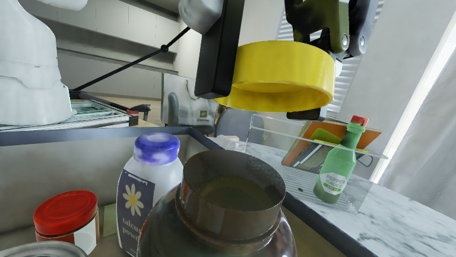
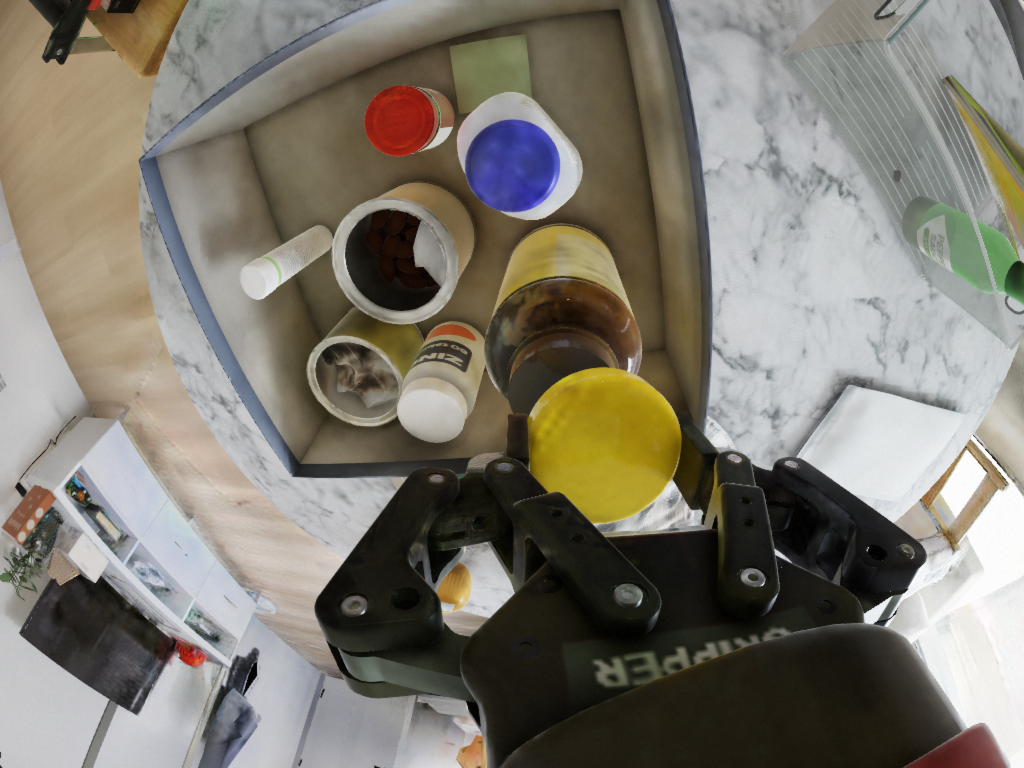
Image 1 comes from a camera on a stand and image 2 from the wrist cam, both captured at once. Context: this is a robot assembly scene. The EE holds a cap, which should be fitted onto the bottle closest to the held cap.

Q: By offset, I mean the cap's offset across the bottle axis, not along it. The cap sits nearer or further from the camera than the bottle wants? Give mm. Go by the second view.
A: Nearer, 3.7 mm.
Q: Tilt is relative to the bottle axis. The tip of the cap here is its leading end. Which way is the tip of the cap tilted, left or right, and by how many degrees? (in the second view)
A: Left, 7 degrees
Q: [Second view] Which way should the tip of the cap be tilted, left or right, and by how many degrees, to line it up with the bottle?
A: Right, 7 degrees
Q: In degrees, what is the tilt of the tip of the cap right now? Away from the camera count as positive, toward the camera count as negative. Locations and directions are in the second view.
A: +20°
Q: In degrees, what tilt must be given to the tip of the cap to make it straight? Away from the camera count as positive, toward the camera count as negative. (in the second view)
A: -20°
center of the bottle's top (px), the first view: (235, 171)
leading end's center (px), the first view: (266, 102)
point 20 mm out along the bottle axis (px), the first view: (244, 133)
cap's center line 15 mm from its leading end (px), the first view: (268, 72)
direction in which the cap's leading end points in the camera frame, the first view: [-0.09, 0.99, -0.06]
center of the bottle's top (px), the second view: (563, 397)
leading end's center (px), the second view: (598, 441)
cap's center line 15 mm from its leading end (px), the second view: (605, 457)
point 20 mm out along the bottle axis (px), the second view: (563, 425)
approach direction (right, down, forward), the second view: [0.09, -0.56, 0.82]
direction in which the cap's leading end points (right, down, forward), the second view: [0.02, -0.24, 0.97]
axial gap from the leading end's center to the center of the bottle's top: 34.7 mm
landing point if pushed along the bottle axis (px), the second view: (593, 388)
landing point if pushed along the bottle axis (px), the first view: (250, 163)
